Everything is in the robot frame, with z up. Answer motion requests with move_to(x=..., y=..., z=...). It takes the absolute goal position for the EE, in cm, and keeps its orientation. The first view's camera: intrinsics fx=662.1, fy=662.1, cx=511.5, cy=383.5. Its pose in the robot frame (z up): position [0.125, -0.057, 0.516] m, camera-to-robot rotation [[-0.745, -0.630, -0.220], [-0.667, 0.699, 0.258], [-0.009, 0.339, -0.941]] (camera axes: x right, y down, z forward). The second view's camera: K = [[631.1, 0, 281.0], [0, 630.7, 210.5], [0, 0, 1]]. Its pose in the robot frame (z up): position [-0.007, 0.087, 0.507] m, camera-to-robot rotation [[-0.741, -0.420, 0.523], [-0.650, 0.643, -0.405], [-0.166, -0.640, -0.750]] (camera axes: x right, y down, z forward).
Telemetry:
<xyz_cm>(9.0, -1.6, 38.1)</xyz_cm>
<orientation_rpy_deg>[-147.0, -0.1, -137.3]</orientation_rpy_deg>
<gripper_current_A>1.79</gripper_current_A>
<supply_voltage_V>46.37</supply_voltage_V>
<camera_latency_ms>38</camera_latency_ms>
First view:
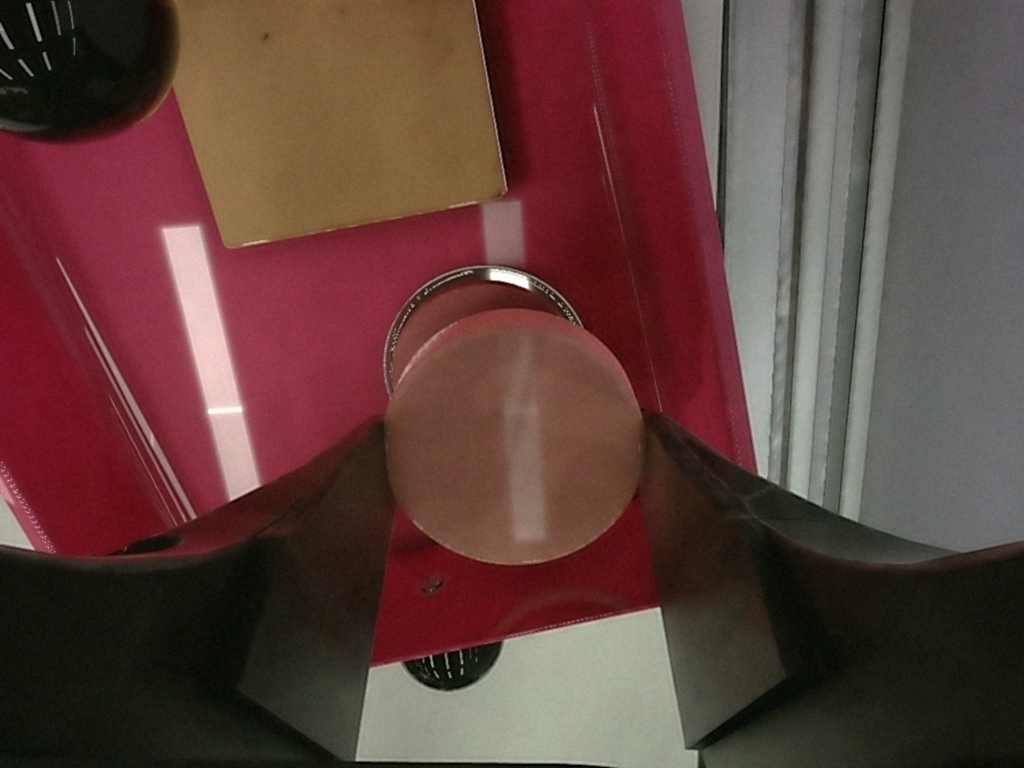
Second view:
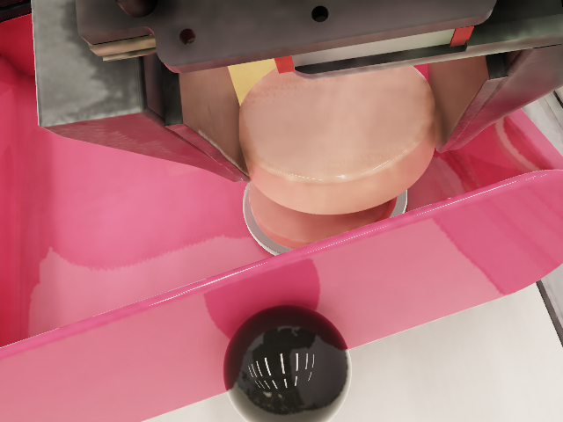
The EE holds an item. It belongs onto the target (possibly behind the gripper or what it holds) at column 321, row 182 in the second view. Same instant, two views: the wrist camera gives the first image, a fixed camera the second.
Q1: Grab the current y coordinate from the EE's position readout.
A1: -1.6 cm
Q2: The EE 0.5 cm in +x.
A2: move_to(x=9.5, y=-1.6, z=38.1)
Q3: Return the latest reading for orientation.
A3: [-147.0, -0.1, -137.3]
